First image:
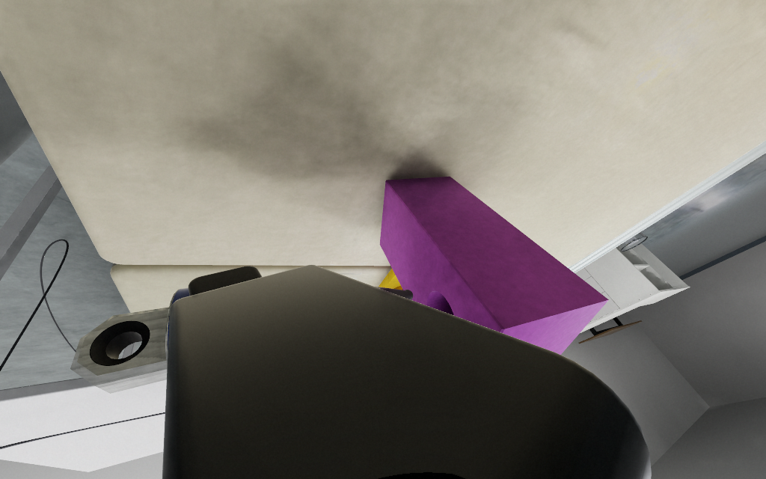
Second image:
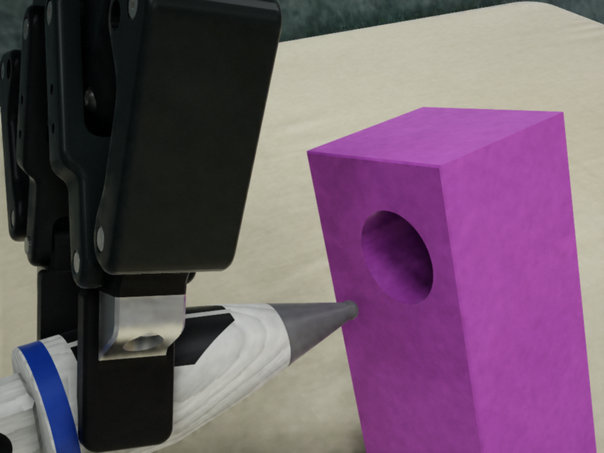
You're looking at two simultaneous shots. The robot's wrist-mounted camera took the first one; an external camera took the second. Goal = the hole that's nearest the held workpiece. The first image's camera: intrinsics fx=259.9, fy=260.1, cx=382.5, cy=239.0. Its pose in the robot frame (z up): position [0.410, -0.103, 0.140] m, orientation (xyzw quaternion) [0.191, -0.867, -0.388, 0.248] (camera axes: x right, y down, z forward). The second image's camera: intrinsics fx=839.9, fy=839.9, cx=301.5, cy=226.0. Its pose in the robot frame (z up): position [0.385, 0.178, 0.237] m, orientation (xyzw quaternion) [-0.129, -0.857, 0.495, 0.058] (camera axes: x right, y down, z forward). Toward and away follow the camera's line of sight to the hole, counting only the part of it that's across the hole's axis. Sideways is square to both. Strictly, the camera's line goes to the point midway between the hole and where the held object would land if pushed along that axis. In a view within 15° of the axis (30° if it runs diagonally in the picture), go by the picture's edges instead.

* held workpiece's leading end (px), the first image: (412, 294)
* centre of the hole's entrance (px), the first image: (440, 320)
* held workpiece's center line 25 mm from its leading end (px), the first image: (367, 303)
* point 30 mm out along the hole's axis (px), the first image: (385, 333)
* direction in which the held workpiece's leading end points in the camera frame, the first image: [0.90, -0.07, 0.44]
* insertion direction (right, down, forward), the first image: [0.95, -0.12, 0.30]
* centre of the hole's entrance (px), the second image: (395, 258)
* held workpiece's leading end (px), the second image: (357, 307)
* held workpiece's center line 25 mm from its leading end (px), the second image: (285, 332)
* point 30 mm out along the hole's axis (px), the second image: (318, 297)
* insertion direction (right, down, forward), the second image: [0.77, -0.34, 0.54]
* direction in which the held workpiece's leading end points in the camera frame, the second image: [0.85, -0.24, 0.47]
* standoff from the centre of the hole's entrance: 0.011 m
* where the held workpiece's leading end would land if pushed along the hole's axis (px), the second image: (384, 293)
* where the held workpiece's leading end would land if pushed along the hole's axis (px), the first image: (431, 290)
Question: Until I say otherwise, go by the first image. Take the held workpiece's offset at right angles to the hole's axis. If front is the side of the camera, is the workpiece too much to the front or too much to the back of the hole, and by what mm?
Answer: Too much to the back, 1 mm.
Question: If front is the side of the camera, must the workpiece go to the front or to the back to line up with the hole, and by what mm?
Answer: To the front, 1 mm.
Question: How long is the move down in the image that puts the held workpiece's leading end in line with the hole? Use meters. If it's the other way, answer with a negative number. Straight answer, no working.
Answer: +0.015
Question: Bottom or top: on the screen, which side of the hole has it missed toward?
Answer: top
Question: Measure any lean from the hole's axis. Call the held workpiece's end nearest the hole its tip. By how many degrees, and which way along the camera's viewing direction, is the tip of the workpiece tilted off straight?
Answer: 9° away from the camera
